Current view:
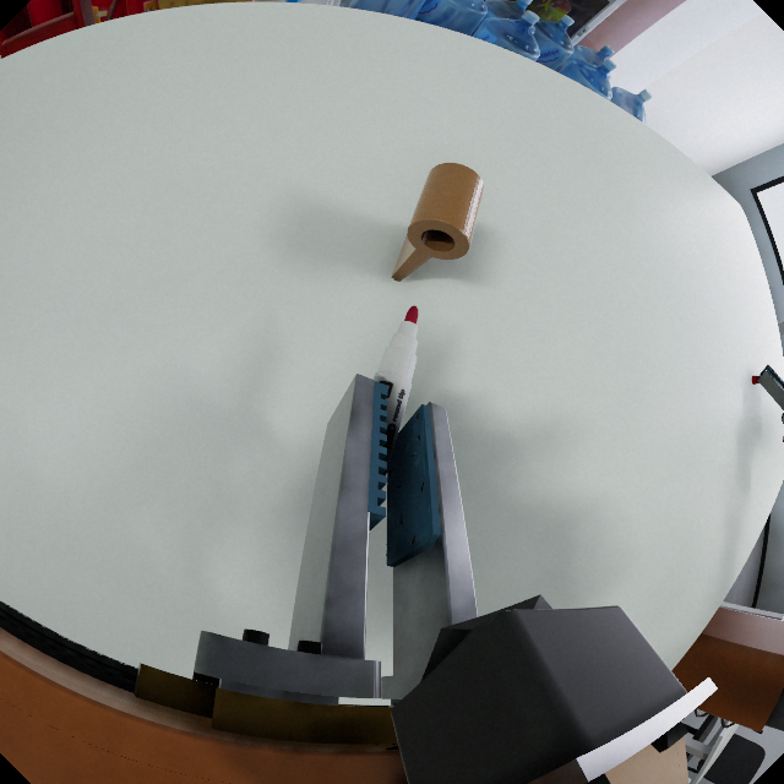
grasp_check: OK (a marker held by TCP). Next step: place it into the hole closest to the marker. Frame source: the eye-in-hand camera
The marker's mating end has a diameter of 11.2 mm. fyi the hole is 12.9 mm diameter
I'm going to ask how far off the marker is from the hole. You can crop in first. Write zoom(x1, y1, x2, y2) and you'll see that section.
zoom(260, 140, 540, 420)
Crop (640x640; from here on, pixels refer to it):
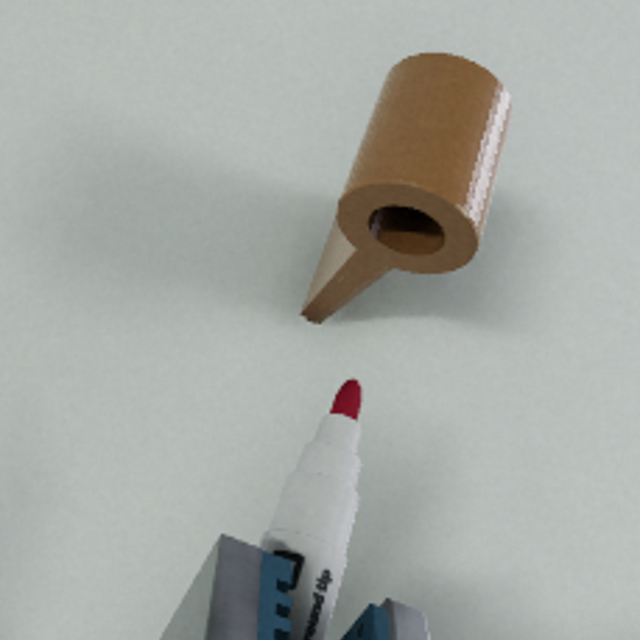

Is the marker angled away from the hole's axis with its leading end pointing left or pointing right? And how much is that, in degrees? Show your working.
Leading end at (354, 380)
30 mm back along its center line: (298, 568)
If it were straight, that would be at (295, 568)
The difference has a component of 2.6 px right
At about 7.26 px/mm, that's 2.6 / 7.26 = 0.4 mm
Its back end leans asin(0.4 / 30) = 1° that way, so its leading end points left
Final answer: 1 deg left

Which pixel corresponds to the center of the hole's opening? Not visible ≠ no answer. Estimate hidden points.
(406, 231)

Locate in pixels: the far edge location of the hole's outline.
(399, 252)

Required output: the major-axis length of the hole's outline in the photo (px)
80

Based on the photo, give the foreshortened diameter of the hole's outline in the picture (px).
46

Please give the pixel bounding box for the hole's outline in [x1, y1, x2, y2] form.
[367, 205, 445, 255]

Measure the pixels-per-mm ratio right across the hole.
6.2

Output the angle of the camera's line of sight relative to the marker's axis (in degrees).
63

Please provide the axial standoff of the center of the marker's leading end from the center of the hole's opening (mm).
28.0

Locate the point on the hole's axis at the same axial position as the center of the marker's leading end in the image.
(360, 377)

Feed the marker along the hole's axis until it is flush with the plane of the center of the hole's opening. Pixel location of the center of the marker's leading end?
(400, 235)
